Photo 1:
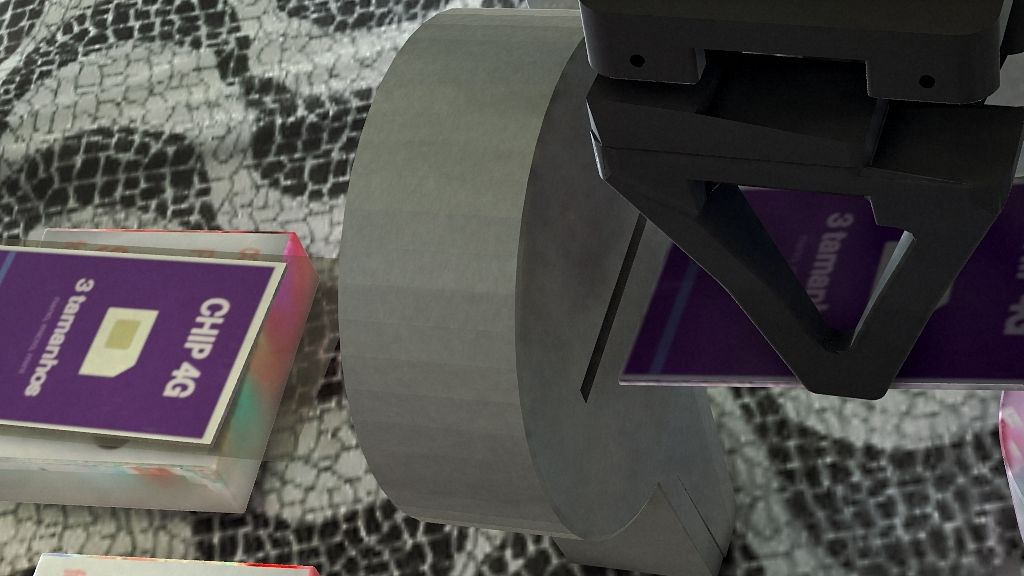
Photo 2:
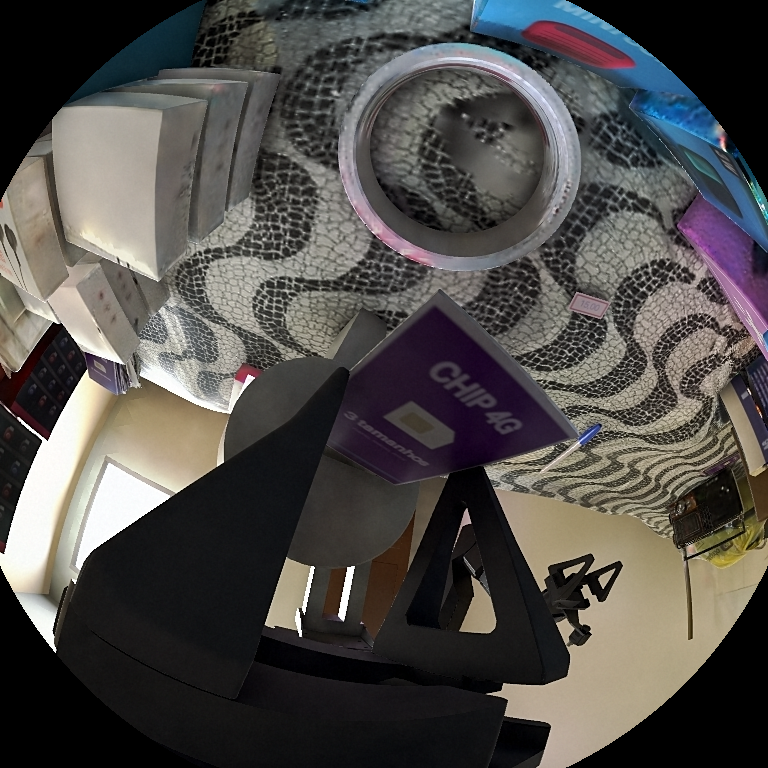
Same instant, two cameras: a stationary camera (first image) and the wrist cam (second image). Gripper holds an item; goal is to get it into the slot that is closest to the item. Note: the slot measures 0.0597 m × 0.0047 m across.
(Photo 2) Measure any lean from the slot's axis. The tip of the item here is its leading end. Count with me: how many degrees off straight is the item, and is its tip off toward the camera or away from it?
4 degrees, away from the camera.
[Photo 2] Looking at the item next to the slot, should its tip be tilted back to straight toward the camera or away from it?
Its tip should be tilted back toward the camera.
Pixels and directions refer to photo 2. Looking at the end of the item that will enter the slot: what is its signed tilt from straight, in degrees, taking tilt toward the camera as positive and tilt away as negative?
-4°
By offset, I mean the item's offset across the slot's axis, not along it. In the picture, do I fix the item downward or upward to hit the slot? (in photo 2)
Fix it upward in the picture.
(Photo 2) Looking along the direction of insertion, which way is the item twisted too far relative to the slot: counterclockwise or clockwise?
clockwise
